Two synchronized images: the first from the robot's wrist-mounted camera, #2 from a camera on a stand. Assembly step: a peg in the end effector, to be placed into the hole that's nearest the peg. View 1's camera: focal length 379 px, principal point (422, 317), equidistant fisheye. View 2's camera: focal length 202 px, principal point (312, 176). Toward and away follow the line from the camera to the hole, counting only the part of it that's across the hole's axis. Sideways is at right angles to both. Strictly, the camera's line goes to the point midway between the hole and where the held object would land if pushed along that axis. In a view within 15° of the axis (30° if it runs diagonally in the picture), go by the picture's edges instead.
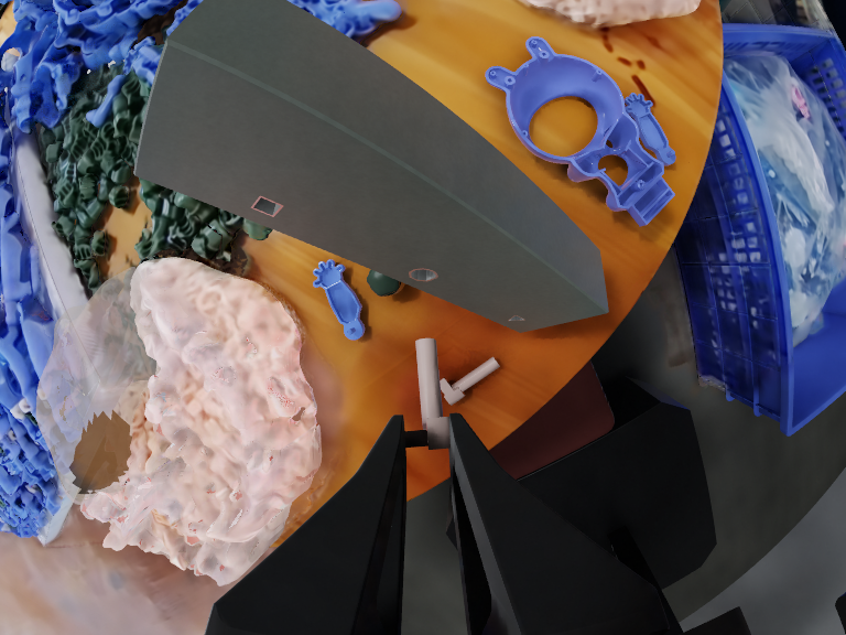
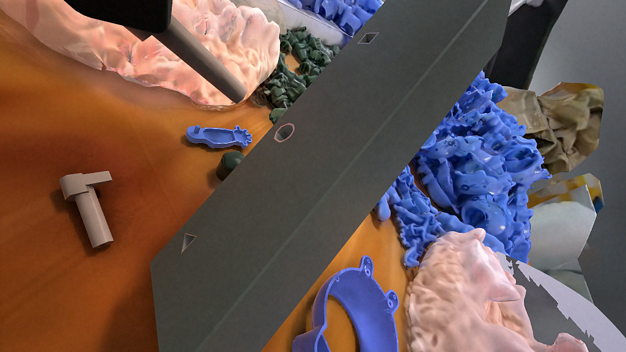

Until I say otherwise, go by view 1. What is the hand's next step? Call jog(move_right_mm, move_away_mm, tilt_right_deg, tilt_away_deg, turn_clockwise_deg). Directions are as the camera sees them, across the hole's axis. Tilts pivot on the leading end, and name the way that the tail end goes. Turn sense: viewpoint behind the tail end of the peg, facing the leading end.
jog(-1.9, -2.2, -7, -1, 0)
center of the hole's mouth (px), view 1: (423, 275)
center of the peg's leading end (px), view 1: (425, 340)
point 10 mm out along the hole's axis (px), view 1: (421, 304)
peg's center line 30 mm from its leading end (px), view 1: (433, 440)
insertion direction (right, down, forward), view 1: [0.05, -0.94, 0.33]
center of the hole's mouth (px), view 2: (284, 132)
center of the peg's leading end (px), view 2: (239, 95)
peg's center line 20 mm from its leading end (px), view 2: (174, 36)
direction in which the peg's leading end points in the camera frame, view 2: [0.47, 0.37, 0.80]
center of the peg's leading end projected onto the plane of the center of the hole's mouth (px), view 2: (278, 137)
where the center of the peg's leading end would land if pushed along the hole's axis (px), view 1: (428, 278)
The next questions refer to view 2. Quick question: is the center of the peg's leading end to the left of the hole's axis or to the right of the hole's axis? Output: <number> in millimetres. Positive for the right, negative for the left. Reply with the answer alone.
-2.9
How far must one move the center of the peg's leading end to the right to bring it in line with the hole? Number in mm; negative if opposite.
2.9
